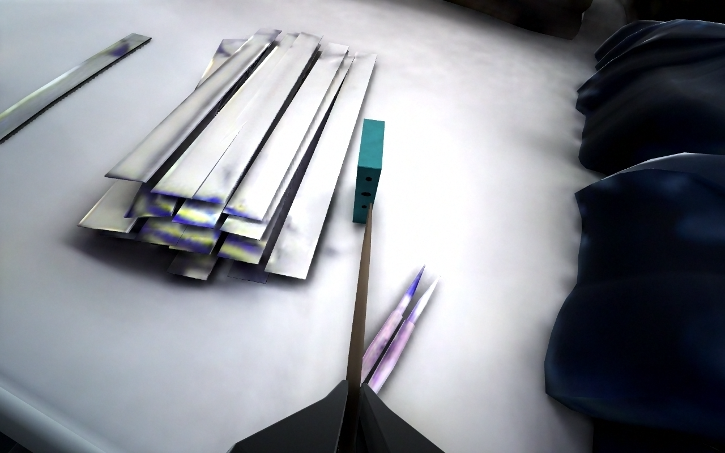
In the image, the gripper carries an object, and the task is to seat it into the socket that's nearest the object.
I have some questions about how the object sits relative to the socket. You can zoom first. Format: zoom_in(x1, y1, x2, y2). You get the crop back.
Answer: zoom_in(320, 150, 420, 250)
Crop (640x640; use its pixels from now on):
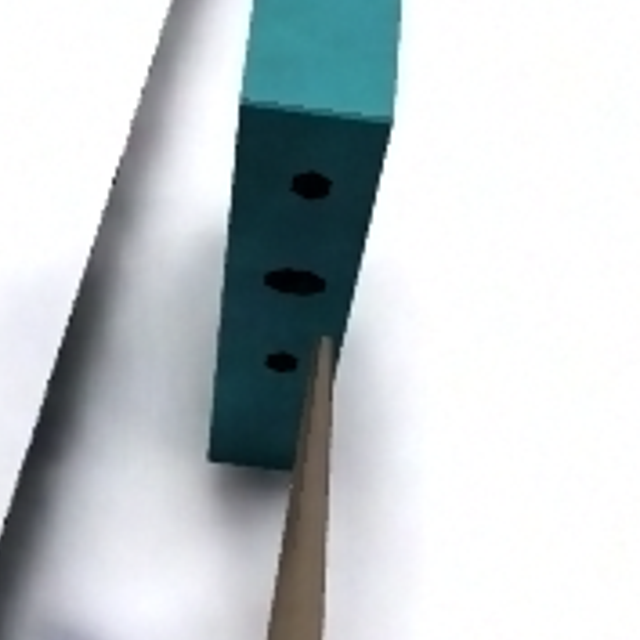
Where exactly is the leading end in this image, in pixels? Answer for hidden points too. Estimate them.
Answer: (324, 343)
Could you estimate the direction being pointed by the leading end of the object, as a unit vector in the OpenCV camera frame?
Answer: [0.10, -0.88, 0.47]
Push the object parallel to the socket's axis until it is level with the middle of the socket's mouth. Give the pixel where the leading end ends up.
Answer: (327, 303)
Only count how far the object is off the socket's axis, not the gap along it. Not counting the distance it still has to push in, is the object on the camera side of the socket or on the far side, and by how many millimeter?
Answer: On the far side, 3.5 mm.
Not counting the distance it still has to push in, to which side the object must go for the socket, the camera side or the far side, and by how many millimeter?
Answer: To the camera side, 3.5 mm.
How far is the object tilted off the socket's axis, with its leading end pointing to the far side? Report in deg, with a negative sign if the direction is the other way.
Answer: 0
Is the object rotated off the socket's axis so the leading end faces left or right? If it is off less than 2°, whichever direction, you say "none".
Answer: none
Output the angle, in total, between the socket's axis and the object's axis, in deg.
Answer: 1
